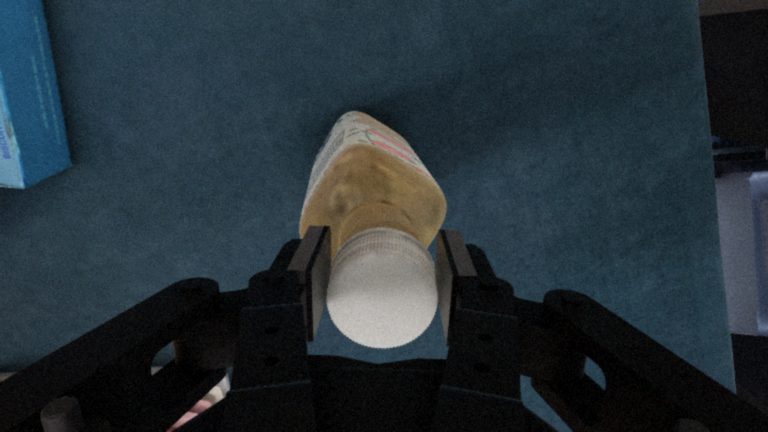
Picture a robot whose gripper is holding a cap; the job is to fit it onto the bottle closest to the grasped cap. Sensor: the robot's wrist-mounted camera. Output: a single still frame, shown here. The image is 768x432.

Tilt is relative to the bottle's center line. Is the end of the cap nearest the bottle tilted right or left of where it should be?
right
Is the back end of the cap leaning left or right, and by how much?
Left, 6°
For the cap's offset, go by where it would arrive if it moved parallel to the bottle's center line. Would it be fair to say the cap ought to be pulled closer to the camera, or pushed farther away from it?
pulled
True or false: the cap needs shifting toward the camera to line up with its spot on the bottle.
True
